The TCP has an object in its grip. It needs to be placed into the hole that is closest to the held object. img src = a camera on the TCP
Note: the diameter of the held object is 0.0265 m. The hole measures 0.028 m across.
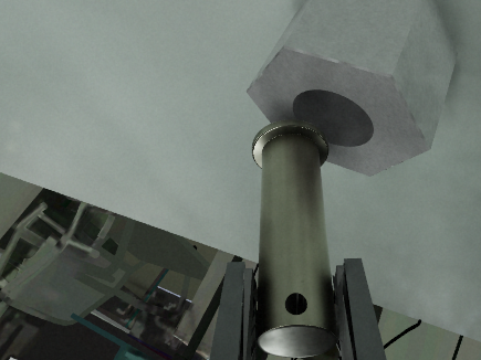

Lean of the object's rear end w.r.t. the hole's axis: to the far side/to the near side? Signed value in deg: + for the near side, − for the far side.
18
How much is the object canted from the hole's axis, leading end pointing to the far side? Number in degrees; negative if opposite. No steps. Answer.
18
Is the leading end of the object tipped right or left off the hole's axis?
left
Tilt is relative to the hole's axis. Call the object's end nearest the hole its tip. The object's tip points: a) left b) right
a
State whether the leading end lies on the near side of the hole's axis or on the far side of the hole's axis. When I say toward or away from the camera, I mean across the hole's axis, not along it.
far side
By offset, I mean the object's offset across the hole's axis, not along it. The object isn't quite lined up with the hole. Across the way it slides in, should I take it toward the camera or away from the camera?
toward
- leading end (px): (290, 146)
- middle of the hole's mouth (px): (331, 119)
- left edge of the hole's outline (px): (293, 101)
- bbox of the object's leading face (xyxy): [252, 118, 328, 171]
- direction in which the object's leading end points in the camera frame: [-0.01, -0.66, 0.76]
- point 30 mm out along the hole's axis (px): (296, 197)
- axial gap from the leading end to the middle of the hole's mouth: 7.2 mm
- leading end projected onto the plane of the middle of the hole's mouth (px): (298, 130)
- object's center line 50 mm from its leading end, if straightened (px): (220, 282)
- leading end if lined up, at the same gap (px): (324, 136)
